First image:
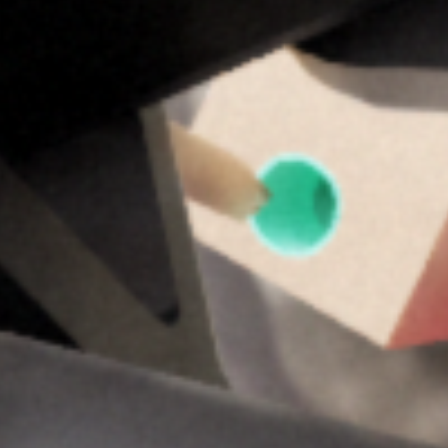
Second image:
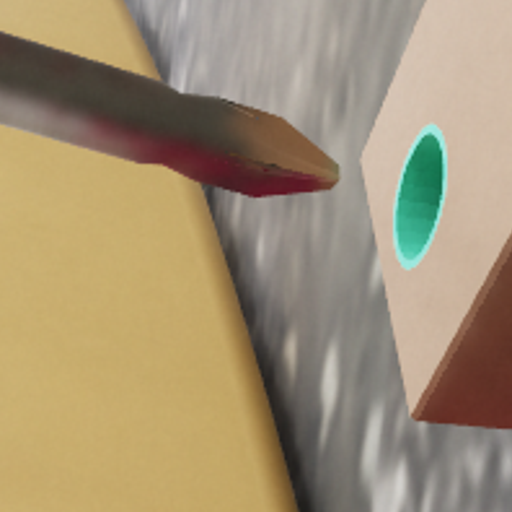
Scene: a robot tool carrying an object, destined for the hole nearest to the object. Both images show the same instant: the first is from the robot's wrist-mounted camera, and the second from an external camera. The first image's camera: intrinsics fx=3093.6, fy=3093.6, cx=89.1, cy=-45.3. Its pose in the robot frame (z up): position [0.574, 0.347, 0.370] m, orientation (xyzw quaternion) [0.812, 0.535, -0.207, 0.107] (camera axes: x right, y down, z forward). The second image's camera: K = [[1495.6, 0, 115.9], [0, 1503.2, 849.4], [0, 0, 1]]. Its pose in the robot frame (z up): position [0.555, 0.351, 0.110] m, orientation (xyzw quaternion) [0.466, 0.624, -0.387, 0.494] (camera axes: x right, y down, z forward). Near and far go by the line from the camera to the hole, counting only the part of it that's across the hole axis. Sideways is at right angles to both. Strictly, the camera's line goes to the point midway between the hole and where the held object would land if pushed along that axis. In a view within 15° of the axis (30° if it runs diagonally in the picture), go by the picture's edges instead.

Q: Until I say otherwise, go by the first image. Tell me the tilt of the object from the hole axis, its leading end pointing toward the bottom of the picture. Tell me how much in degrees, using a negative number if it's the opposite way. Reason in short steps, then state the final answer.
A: Leading end at x=260, y=202
20 mm back along its center line: x=207, y=175
If it were straight, that would be at x=181, y=207
The difference has a component of 30.3 px toward the top of the picture
At about 9.92 px/mm, that's 30.3 / 9.92 = 3.1 mm
Its tail end leans asin(3.1 / 20) = 9° that way, so its leading end points toward the bottom of the picture
Answer: 9
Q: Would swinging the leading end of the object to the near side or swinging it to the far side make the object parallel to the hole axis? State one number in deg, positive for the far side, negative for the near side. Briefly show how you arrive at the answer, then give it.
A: Leading end at x=260, y=202
20 mm back along its center line: x=207, y=175
If it were straight, that would be at x=181, y=207
The difference has a component of 26.0 px to the near side
At about 8.98 px/mm, that's 26.0 / 8.98 = 2.9 mm
Its tail end leans asin(2.9 / 20) = 8° that way, so its leading end points to the far side
Answer: -8
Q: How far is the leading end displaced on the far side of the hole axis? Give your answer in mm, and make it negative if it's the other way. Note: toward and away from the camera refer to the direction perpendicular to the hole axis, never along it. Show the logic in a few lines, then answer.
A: The first image: leading end at x=260, y=202, hole at x=294, y=205
The second image: leading end at x=340, y=179, hole at x=419, y=197
Let g be the gap along the axis, d the offset away from the first image's camera, and s the offset downward in the first image
s ≈ -0.6 mm
In the first image it looks 3.5 mm out along the axis: 0.39 g + 0.92 d = 3.5
In the second image it looks 6.8 mm out along the axis: 0.93 g + 0.36 d + 0.05 s = 6.8
Solving: g = 7.0 mm, d = 0.8 mm
Answer: 0.8
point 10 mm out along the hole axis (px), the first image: x=257, y=207
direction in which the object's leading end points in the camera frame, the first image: [0.32, 0.21, 0.92]
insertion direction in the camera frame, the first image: [0.45, 0.05, 0.89]
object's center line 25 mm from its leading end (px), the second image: x=67, y=98
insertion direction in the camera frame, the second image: [0.98, 0.02, 0.21]
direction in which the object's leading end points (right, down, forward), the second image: [0.91, 0.07, 0.41]
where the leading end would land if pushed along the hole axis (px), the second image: x=417, y=188
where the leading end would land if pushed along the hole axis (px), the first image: x=286, y=200
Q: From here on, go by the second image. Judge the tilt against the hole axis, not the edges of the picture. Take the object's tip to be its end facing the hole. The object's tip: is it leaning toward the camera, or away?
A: away
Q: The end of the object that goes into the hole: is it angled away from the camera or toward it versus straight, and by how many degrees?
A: Away from the camera, 10°
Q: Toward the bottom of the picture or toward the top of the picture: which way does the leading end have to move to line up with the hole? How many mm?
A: down, 0.7 mm
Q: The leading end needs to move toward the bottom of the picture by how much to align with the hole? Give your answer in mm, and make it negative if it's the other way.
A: 0.7
